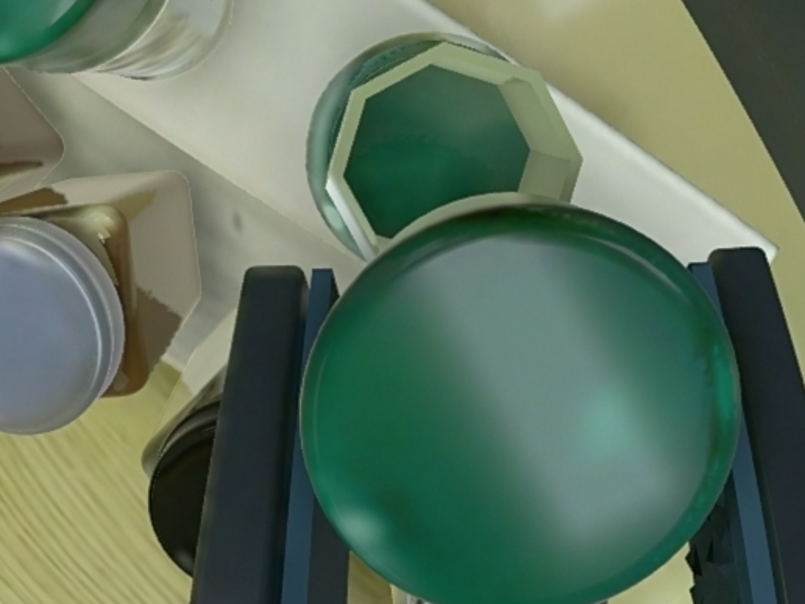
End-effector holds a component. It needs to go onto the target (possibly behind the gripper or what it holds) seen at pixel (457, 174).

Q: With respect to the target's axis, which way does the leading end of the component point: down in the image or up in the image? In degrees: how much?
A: 3.3 degrees down

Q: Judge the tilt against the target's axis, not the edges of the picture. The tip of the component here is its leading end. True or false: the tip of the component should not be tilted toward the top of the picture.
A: False

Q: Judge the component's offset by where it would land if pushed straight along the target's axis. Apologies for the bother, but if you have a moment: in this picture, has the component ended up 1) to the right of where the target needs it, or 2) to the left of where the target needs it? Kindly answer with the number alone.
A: 1

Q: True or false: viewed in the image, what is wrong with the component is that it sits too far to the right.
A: True

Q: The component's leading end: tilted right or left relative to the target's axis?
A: Right

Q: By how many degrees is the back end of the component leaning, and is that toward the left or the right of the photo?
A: 8.1°, toward the left.

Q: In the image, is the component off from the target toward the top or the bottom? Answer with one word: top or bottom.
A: bottom

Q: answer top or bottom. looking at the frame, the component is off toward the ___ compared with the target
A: bottom

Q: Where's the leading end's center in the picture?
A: (508, 358)

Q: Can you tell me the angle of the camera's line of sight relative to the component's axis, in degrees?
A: 15.3

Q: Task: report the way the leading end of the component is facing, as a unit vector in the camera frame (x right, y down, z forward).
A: [0.04, 0.00, 1.00]

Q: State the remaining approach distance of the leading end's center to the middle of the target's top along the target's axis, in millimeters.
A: Hard to tell from nearly end-on: roughly 4 to 15 mm. A side view would settle it.

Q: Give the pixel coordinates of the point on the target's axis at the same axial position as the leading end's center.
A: (471, 183)

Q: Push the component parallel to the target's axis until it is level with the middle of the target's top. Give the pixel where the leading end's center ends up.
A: (490, 331)
